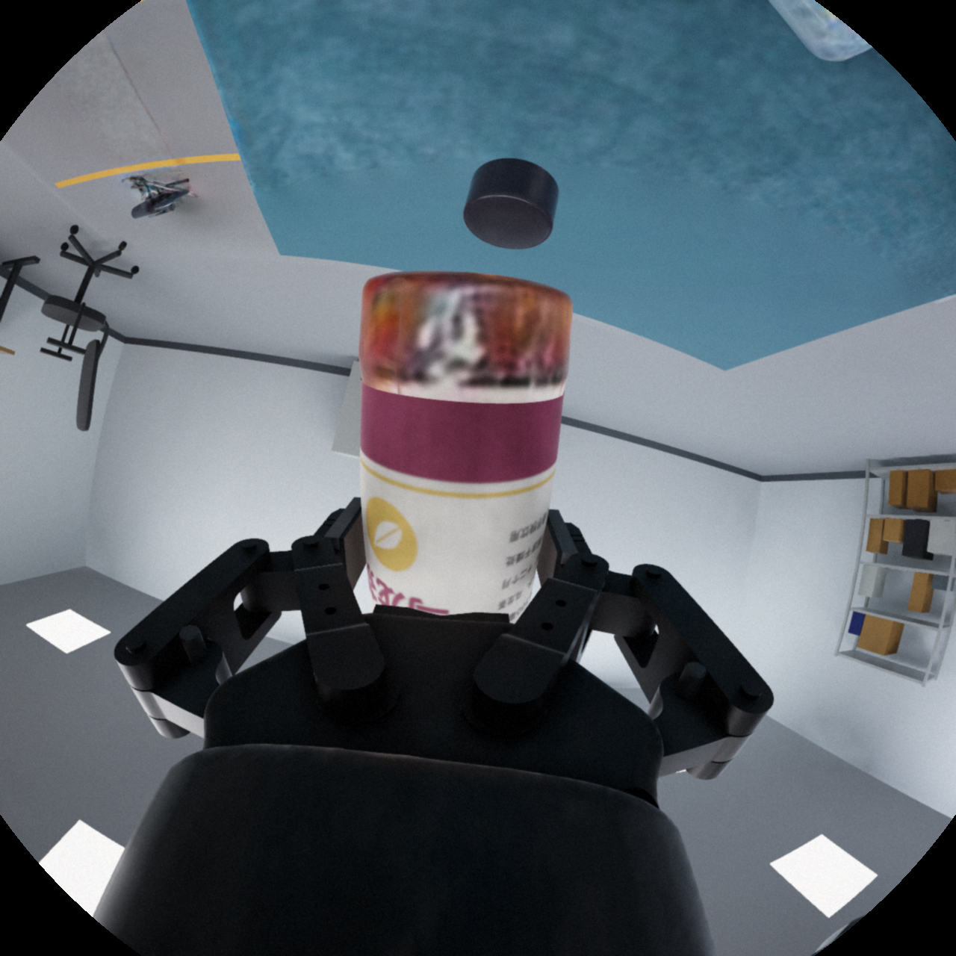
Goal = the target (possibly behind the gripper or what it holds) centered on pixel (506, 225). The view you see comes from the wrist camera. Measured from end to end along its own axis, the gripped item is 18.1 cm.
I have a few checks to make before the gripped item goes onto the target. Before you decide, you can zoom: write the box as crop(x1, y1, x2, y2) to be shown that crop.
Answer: crop(180, 10, 740, 570)
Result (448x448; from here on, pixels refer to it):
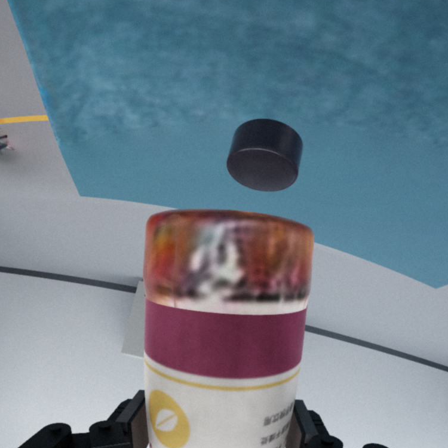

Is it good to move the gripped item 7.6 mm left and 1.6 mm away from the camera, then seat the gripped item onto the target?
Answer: No. That move goes the wrong way. Tilt the gripped item's tail end 9° left and 26° toward the camera, pivoting on its leading end. Move the gripped item 7.6 mm right and 1.6 mm away from the camera. Then slide it straight on.

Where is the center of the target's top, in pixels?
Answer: (261, 172)

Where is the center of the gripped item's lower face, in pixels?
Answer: (230, 215)

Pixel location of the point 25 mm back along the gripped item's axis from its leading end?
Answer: (226, 279)

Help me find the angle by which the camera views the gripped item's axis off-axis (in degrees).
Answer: 86°

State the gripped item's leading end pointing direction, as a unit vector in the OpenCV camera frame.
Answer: [0.08, -0.91, -0.40]

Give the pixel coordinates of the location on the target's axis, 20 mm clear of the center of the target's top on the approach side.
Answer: (252, 209)

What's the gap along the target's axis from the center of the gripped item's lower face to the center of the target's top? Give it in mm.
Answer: 25.8 mm

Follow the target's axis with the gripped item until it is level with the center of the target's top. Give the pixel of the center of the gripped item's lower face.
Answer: (243, 166)

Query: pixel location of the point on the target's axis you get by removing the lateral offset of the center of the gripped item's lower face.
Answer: (249, 221)
